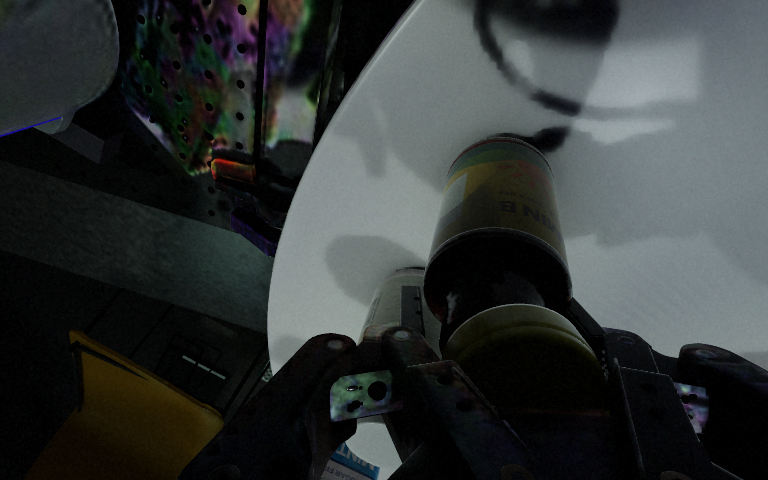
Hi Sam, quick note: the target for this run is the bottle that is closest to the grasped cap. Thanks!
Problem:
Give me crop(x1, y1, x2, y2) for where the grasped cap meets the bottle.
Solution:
crop(420, 210, 670, 460)
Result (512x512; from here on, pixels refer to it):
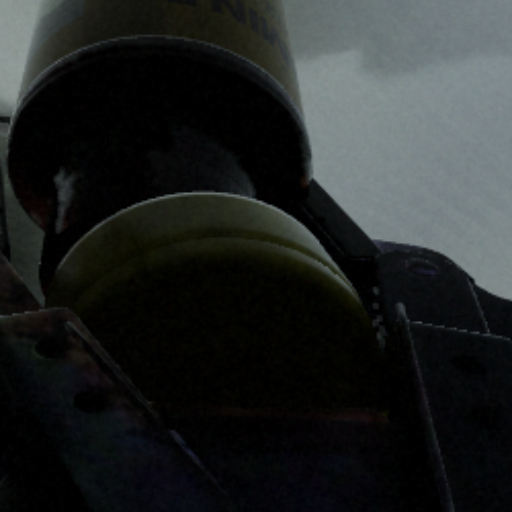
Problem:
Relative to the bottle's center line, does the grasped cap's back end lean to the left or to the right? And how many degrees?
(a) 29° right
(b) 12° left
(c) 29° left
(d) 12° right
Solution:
d
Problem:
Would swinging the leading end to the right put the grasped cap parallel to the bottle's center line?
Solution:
Yes
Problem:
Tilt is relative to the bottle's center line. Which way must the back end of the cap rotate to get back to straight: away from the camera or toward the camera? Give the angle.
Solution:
Away from the camera, 12°
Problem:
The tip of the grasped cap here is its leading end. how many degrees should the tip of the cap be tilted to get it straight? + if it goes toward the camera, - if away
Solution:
+12°
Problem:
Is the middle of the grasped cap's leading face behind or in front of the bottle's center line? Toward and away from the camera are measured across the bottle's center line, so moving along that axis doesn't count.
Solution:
In front
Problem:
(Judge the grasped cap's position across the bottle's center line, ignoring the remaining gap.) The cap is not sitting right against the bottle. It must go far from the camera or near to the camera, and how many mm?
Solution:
Far from the camera, by 4.1 mm.
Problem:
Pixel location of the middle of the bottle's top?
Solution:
[148, 287]
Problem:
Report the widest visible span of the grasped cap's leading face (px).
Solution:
298 px
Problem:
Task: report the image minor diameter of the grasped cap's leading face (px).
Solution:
233 px
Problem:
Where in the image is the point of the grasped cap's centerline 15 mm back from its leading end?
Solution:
[218, 399]
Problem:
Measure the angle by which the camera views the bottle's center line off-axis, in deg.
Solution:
50°
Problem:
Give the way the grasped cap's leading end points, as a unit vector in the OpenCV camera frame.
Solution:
[0.04, -0.39, 0.92]
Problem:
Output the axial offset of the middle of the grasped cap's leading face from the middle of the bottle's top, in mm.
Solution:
8.1 mm
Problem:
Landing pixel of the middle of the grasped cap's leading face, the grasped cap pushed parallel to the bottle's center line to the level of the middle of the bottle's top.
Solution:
[188, 271]
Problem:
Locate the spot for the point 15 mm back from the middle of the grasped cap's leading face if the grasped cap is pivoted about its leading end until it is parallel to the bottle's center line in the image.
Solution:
[190, 416]
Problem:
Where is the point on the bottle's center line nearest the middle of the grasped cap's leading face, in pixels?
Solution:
[147, 332]
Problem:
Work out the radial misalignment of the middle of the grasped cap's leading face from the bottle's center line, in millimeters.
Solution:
6.9 mm
